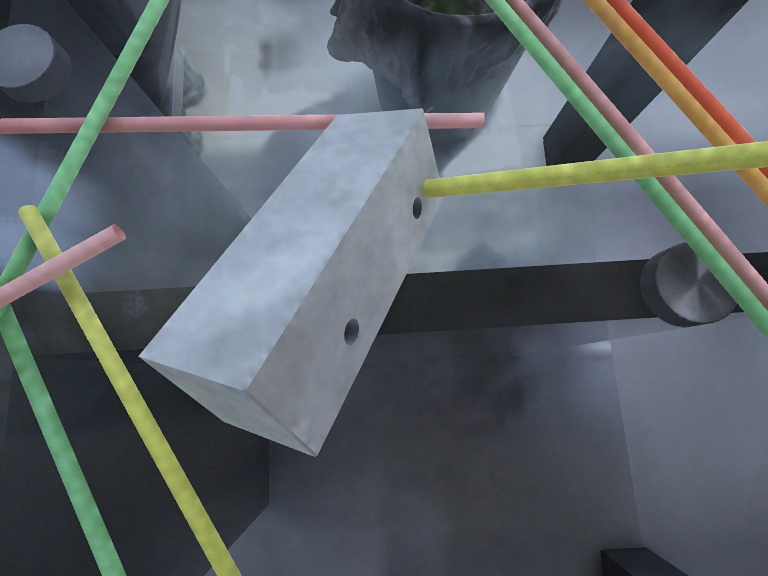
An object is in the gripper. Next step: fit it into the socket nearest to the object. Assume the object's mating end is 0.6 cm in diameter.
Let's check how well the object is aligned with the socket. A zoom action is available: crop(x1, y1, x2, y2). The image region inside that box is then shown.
crop(400, 110, 530, 240)
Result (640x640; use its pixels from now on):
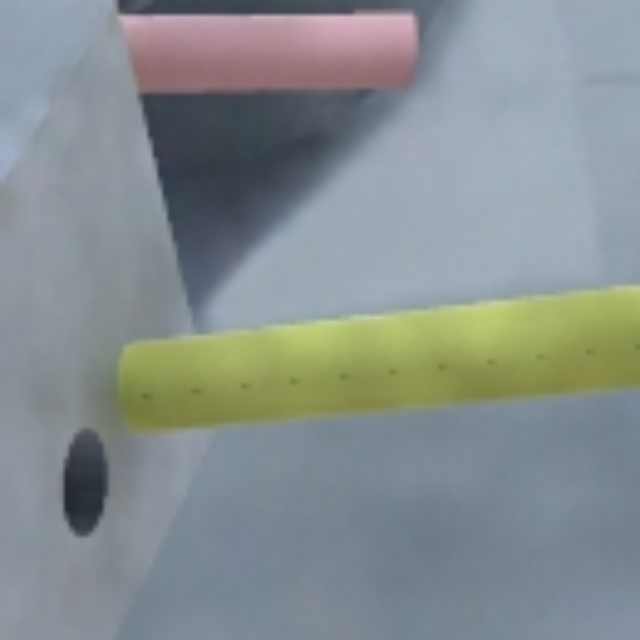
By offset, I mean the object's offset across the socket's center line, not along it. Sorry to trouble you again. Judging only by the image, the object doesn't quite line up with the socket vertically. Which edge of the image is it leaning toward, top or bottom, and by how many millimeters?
Top, 6.3 mm
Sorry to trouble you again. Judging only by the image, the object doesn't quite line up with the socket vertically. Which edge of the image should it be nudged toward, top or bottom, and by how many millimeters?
Bottom, 6.3 mm
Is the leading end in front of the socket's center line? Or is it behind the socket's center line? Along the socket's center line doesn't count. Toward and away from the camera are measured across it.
behind
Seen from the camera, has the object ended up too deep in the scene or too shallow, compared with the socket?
Too deep
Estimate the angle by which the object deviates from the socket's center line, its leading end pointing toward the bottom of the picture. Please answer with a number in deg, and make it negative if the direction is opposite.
6
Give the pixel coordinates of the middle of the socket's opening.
(85, 483)
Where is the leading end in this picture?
(134, 388)
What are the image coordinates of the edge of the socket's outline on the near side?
(62, 483)
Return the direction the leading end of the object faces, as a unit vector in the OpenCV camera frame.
[-0.89, -0.01, 0.46]
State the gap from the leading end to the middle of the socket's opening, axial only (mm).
1.9
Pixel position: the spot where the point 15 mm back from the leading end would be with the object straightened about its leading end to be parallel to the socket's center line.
(351, 392)
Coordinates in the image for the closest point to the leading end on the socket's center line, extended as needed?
(112, 484)
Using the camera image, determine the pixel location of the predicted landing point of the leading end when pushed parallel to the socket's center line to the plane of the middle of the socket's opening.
(108, 388)
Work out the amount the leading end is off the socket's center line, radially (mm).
7.0
